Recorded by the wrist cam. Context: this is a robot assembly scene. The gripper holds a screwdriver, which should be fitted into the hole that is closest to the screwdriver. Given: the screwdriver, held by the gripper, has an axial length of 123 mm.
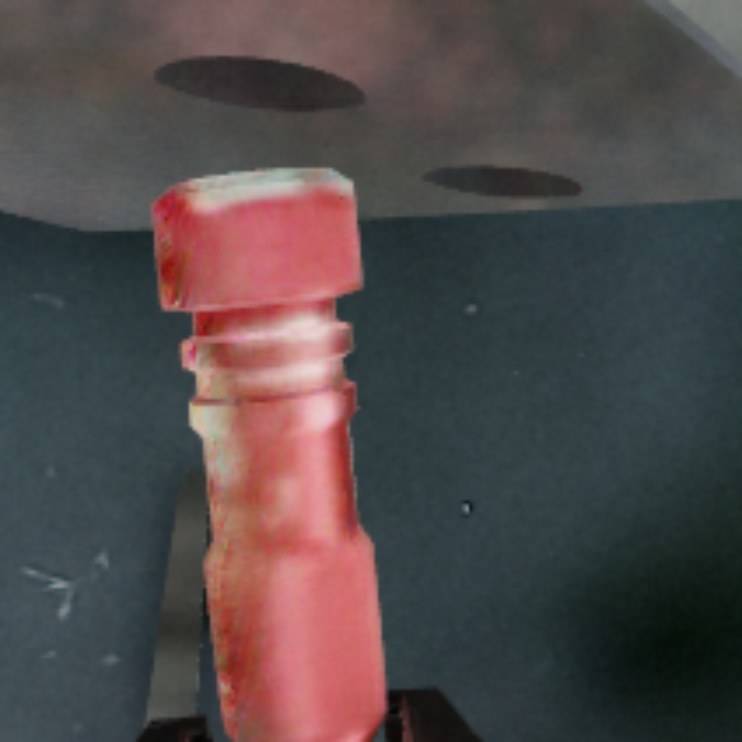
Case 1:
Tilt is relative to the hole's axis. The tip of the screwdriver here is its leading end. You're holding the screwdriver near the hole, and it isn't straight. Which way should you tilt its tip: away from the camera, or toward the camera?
away
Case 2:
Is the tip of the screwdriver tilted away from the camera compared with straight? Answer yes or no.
no
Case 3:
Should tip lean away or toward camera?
away
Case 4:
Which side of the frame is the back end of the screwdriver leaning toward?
Right
